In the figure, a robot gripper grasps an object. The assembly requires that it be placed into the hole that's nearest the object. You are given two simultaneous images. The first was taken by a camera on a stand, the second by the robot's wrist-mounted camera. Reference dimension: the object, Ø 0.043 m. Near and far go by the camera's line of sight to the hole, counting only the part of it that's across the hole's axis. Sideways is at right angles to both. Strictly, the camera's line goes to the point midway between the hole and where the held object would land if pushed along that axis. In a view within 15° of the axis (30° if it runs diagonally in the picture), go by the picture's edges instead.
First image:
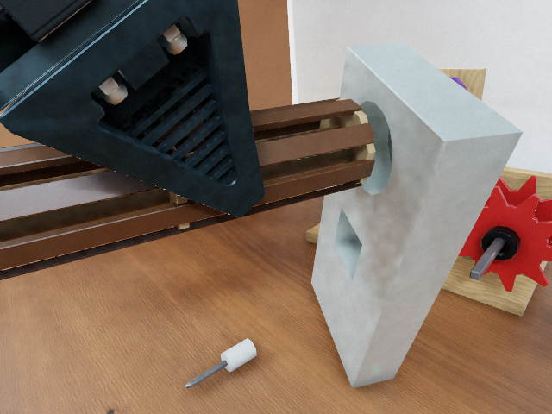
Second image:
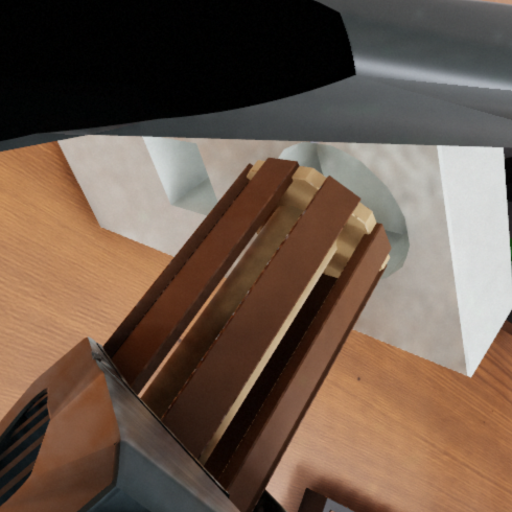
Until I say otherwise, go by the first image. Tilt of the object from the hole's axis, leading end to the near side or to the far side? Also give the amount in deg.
Far side, 11.9°
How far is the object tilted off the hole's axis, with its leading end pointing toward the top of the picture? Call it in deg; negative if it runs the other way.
4.4
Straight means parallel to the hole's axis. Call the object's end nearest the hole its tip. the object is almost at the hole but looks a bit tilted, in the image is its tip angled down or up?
its tip is angled up.
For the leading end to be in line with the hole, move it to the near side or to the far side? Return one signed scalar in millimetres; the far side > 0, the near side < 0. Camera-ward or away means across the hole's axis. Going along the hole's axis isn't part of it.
-4
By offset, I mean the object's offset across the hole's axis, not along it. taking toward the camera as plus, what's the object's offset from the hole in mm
-4 mm
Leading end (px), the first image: (346, 143)
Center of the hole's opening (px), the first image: (368, 148)
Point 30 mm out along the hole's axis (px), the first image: (309, 155)
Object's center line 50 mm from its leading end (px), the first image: (251, 163)
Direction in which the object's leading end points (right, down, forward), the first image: [0.89, -0.23, 0.39]
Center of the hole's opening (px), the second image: (335, 213)
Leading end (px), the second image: (312, 219)
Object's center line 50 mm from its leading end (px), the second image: (198, 389)
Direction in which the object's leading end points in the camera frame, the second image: [0.53, -0.69, 0.49]
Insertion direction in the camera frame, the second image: [0.64, -0.52, 0.56]
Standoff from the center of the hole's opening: 10 mm
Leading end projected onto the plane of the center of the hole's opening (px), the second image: (333, 199)
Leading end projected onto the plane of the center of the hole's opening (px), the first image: (364, 141)
